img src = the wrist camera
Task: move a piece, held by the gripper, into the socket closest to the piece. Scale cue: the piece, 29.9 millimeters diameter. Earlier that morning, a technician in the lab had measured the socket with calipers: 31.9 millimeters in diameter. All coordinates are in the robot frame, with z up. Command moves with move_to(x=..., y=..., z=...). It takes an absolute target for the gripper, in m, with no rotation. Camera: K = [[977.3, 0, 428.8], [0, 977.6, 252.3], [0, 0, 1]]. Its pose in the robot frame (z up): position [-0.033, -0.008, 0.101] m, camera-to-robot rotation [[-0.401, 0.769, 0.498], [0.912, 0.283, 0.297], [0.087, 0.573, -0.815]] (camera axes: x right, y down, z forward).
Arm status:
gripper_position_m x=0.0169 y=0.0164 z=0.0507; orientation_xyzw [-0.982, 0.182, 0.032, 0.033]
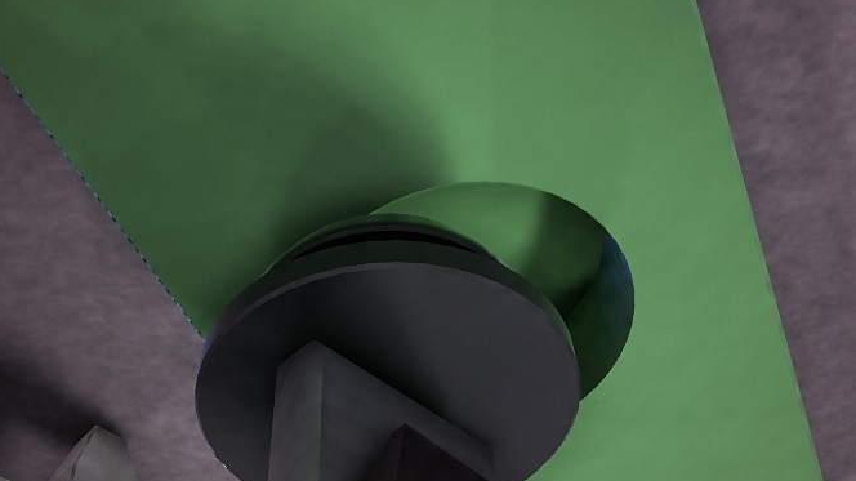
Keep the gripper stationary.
move_to(x=0.0169, y=0.0164, z=0.0507)
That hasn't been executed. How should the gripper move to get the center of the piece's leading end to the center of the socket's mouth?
move_to(x=0.0193, y=0.0261, z=0.0464)
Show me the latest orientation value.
[-0.982, 0.182, 0.032, 0.033]
